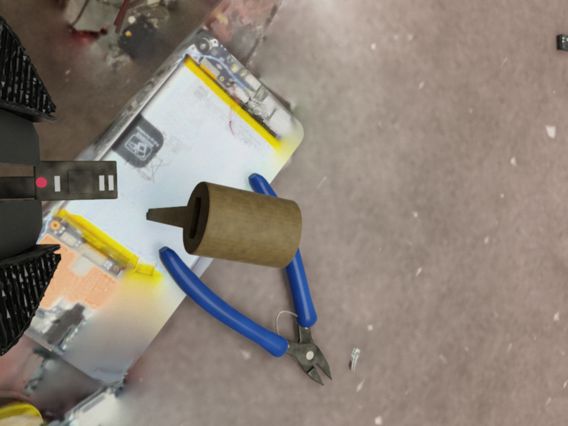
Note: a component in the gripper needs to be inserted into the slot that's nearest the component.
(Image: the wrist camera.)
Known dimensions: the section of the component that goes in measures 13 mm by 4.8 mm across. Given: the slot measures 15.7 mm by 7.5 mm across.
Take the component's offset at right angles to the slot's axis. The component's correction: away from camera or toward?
Away from the camera.
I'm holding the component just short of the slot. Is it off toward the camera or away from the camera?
It's off toward the camera.
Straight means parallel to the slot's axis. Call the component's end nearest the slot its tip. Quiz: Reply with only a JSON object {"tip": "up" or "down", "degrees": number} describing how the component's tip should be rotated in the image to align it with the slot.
{"tip": "down", "degrees": 12.5}
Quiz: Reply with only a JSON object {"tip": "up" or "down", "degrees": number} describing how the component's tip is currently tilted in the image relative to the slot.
{"tip": "up", "degrees": 12.5}
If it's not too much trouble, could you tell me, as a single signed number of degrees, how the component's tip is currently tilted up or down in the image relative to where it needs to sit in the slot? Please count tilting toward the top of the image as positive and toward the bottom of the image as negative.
+12.5°
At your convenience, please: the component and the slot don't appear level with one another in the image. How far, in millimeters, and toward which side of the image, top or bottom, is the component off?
Toward the top, 8 mm
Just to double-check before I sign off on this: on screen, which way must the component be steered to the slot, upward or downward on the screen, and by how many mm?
Downward, 8 mm
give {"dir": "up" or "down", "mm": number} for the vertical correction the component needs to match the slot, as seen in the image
{"dir": "down", "mm": 8}
